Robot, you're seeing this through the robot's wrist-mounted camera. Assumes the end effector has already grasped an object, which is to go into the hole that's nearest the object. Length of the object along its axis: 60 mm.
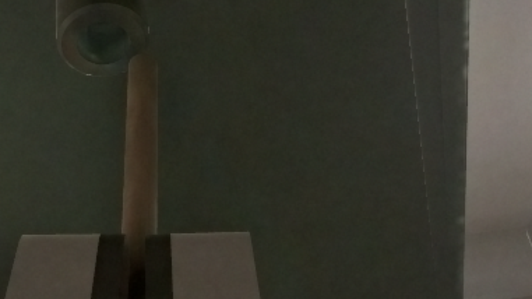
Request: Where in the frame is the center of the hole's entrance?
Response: (103, 43)
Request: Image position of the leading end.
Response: (143, 64)
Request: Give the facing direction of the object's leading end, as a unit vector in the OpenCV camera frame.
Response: [0.00, -0.57, 0.82]
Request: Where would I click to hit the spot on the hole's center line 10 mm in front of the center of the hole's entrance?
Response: (107, 120)
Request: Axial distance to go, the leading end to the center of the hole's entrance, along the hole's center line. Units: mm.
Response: 2 mm
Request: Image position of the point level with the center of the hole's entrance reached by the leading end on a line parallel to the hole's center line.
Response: (141, 49)
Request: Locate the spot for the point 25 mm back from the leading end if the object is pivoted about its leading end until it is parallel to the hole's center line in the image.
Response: (164, 286)
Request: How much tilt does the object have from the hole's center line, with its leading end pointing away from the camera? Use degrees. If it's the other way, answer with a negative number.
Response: 7
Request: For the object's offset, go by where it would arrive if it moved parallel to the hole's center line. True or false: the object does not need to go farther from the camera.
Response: True
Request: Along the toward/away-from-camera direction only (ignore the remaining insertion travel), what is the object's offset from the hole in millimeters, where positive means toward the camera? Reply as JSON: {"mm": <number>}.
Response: {"mm": -1}
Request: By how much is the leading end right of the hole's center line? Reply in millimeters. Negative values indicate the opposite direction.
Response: 3
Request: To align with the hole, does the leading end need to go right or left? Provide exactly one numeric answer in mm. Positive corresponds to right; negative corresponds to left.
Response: -3
